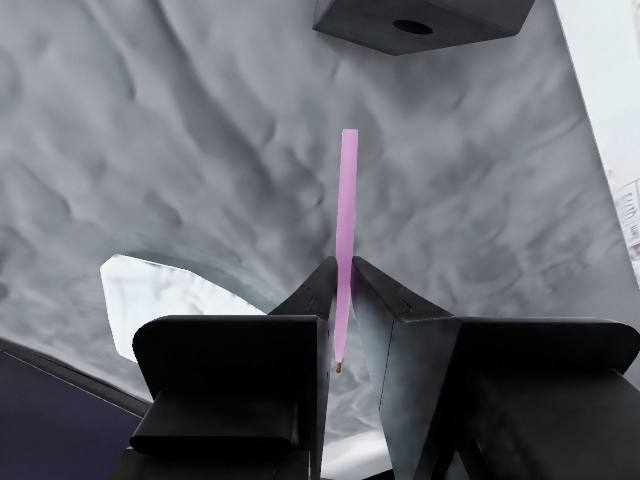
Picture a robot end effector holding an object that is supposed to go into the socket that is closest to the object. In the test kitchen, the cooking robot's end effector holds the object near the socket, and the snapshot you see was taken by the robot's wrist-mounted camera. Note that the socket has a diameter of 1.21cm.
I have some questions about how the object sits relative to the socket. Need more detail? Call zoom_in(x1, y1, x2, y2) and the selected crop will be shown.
zoom_in(220, 0, 520, 300)
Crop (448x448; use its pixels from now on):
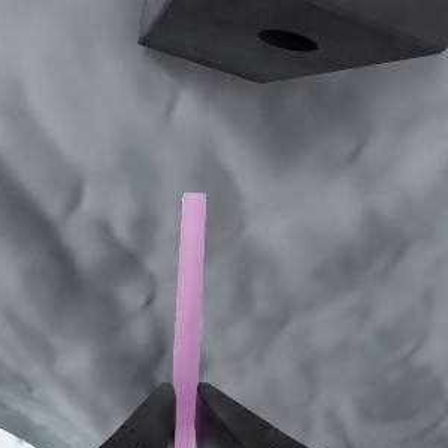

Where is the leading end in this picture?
(194, 193)

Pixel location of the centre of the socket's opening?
(287, 41)

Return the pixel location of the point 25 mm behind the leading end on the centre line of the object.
(189, 298)

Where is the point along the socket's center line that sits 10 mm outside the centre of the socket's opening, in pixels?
(267, 102)

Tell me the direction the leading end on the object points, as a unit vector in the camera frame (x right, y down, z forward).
[0.00, -0.91, -0.41]

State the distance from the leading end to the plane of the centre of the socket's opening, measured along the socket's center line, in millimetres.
29.8

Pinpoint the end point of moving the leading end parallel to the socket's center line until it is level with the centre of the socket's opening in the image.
(239, 25)

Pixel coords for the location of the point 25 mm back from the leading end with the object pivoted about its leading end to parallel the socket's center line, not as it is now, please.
(167, 292)

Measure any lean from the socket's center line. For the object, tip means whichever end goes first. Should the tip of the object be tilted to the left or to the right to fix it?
The tip should be tilted to the right.

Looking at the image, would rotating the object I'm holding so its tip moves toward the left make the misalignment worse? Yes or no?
Yes

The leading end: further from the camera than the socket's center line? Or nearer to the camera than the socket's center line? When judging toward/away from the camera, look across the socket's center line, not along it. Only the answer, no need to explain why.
Nearer

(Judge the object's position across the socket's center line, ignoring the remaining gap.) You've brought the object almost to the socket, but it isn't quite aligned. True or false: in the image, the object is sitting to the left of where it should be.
True

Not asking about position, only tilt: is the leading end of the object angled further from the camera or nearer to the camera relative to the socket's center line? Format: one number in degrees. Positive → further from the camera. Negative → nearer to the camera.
6

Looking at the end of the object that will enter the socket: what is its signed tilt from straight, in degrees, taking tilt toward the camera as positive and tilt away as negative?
-6°
